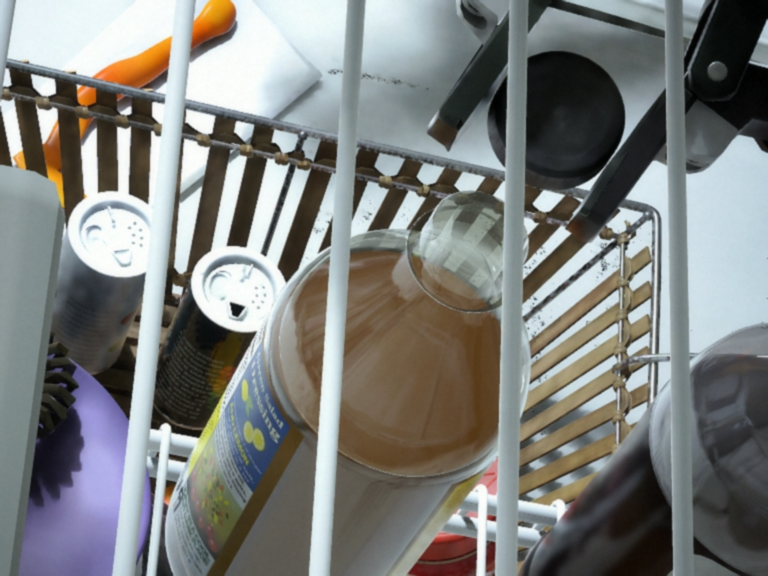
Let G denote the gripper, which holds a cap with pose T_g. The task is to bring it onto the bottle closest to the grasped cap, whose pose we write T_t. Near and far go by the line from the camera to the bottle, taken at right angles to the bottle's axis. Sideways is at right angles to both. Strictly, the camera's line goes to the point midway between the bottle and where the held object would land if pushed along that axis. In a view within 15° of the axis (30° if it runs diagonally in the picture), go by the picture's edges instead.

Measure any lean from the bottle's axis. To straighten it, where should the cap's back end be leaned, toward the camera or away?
It should be leaned away from the camera.
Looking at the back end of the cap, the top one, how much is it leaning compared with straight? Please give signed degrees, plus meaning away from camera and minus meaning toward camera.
-22°
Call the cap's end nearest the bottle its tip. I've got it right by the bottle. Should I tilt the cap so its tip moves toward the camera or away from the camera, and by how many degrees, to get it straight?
Tip toward the camera, 22°
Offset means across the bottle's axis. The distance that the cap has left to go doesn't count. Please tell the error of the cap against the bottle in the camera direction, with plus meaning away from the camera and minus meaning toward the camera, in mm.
+13.3 mm
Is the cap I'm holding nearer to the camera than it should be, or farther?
It's farther than it should be.
